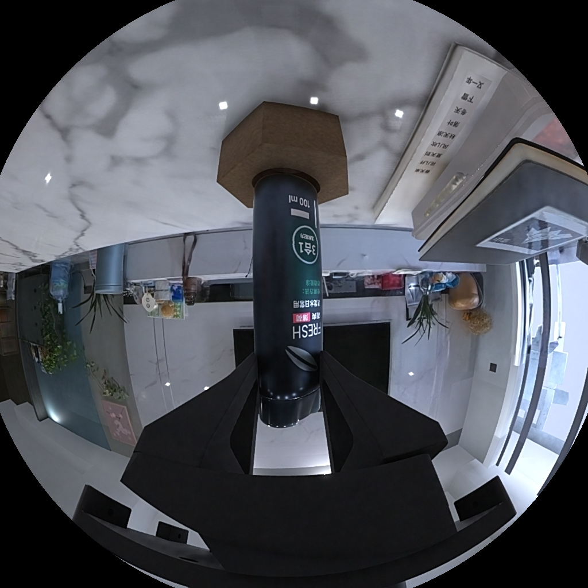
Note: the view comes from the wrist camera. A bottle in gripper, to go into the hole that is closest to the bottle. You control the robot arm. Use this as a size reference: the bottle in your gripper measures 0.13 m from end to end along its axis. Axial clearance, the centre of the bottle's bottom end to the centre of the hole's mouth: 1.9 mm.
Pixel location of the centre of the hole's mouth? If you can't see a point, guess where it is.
(287, 186)

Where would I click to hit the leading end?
(286, 185)

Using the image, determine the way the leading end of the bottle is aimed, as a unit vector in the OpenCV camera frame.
[-0.02, -1.00, 0.01]

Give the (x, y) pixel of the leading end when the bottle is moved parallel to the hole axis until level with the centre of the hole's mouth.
(286, 183)

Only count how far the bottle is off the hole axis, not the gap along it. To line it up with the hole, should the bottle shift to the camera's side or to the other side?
the other side

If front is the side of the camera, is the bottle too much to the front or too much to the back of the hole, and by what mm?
Too much to the front, 4 mm.

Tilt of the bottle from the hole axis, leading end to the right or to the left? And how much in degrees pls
Right, 1°

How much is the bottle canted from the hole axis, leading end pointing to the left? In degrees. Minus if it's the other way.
-1

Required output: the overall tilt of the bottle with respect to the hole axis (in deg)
2°
